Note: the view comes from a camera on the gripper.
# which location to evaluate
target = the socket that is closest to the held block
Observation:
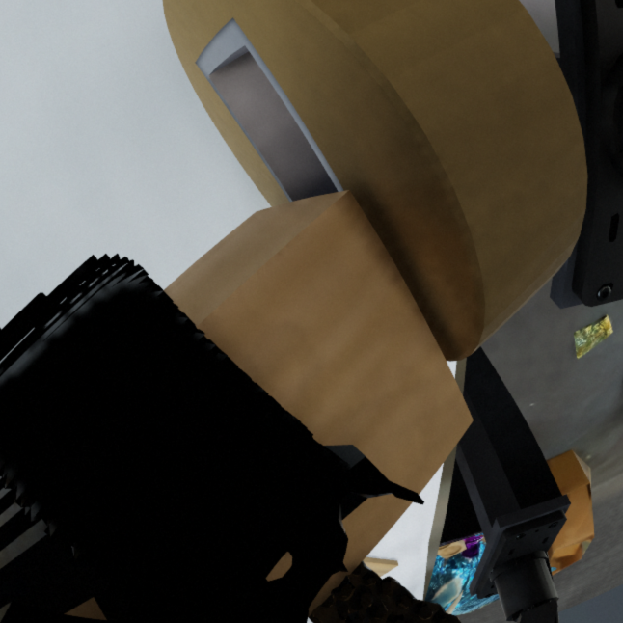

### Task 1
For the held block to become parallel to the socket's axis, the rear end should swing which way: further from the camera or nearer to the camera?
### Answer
Further
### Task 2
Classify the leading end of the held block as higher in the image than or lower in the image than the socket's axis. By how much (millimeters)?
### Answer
Lower, 29.8 mm
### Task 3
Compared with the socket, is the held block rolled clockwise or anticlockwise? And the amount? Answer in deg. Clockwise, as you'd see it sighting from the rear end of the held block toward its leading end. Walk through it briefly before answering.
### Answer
Across its leading end, its midline runs from (296, 199) to (421, 400)
Matched to the socket, that would run from (305, 198) to (412, 396)
So it's rolled about 6° anticlockwise
Final answer: Anticlockwise, 6°
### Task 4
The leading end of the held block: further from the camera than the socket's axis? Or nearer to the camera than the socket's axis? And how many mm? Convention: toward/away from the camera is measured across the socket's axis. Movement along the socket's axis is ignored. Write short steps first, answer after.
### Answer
Leading end at (369, 313), socket at (297, 174)
Gap along the axis ≈ 6.3 mm
Pushed straight in, it lands at (394, 293)
Its miss has a component of 5.2 px nearer to the camera
Scale that way ≈ 1.39 px/mm
Offset = 5.2 / 1.39 = 3.7 mm
Final answer: Nearer, 3.7 mm
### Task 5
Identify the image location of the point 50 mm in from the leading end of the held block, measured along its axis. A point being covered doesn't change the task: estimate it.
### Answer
(177, 513)
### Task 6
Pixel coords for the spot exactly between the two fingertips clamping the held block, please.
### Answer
(192, 475)
